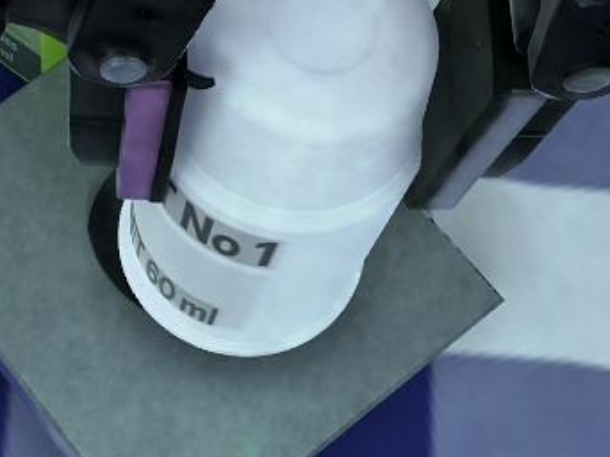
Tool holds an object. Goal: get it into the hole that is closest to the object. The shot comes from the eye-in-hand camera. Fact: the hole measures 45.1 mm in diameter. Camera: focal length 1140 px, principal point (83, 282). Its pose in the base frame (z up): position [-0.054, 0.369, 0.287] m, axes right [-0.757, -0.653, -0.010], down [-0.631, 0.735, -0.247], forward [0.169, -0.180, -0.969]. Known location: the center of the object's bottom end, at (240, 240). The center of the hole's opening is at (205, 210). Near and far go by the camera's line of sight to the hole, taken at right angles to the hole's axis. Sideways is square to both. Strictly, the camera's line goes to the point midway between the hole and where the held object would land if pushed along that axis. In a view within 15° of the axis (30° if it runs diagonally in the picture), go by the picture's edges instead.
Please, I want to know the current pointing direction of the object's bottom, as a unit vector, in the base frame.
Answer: [-0.05, 0.10, -0.99]
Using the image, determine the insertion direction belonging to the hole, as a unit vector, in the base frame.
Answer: [0.00, 0.00, -1.00]
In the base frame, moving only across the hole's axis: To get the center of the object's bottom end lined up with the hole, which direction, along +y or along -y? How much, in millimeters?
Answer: -y, 2.2 mm
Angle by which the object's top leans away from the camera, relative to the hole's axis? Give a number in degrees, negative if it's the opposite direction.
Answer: 6.4
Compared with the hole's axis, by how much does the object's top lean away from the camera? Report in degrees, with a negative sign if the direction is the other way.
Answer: 6.4
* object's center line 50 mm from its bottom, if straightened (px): (284, 138)
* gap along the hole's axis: 6.0 mm
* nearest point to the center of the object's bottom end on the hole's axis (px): (208, 199)
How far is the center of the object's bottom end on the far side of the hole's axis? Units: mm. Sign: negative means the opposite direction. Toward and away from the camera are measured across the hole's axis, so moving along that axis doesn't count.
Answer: -5.2
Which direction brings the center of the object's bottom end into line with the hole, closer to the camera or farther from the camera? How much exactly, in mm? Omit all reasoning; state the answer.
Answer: farther, 5.2 mm
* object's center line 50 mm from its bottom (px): (291, 102)
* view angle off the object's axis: 24.2 degrees
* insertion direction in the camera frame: [0.01, 0.25, 0.97]
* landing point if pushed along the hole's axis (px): (236, 249)
